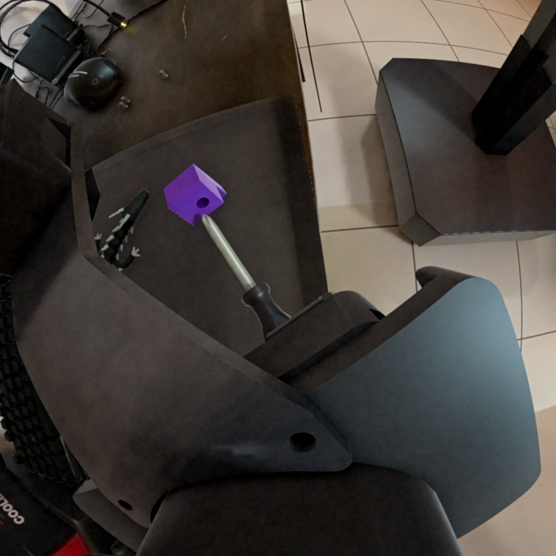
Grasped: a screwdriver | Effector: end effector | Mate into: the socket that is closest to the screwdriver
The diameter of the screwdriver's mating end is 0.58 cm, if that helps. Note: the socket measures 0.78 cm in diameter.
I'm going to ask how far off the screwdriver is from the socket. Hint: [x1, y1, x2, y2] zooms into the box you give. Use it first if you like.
[160, 180, 260, 280]
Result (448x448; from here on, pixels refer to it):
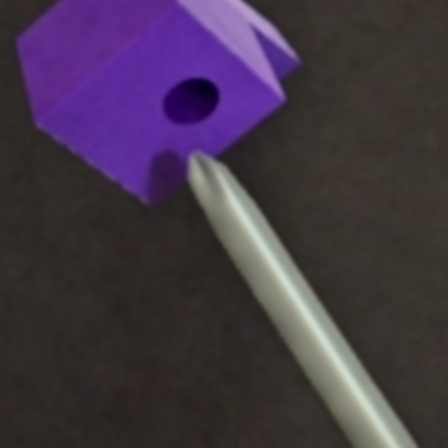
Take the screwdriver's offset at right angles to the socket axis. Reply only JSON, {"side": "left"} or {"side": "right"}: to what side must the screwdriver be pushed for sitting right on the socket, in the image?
{"side": "right"}
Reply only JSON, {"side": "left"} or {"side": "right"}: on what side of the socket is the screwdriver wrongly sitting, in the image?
{"side": "left"}
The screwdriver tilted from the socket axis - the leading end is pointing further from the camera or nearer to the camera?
nearer
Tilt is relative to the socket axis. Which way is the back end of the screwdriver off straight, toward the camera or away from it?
Away from the camera, by 16°.
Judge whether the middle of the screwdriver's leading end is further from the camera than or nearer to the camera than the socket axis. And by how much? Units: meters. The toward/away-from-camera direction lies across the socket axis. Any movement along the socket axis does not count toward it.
further, 0.0011 m
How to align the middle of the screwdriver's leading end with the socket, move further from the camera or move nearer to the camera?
nearer
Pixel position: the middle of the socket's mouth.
x=191, y=101
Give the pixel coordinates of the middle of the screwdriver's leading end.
x=194, y=155
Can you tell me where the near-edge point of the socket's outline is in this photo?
x=183, y=80
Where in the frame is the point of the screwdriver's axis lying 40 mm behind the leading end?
x=359, y=408
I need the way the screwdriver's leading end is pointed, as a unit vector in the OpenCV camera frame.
[-0.56, -0.80, 0.20]
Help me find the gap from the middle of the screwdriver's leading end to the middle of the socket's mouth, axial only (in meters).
0.0087 m
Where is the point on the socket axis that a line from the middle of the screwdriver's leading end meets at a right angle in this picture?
x=207, y=143
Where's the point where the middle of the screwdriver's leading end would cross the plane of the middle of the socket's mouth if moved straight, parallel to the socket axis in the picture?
x=178, y=113
